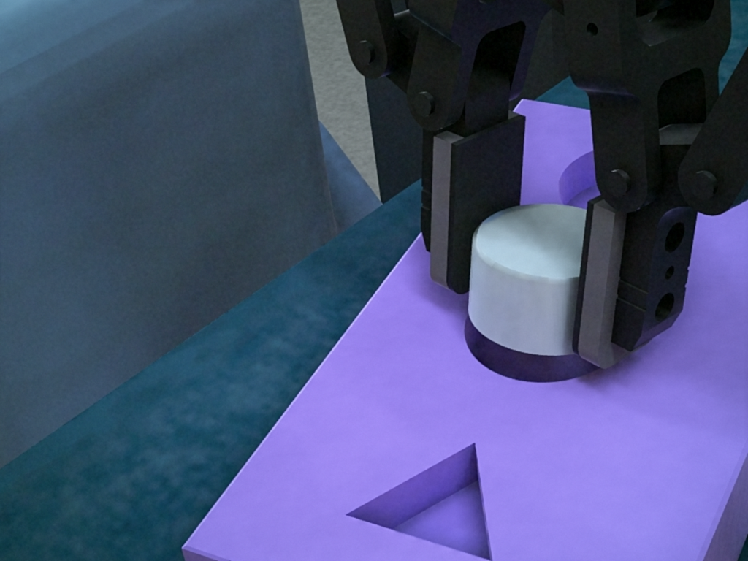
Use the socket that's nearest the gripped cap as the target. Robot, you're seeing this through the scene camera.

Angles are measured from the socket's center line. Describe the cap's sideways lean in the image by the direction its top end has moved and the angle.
Right, 7°
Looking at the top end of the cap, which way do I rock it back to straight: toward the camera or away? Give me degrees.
Toward the camera, 8°
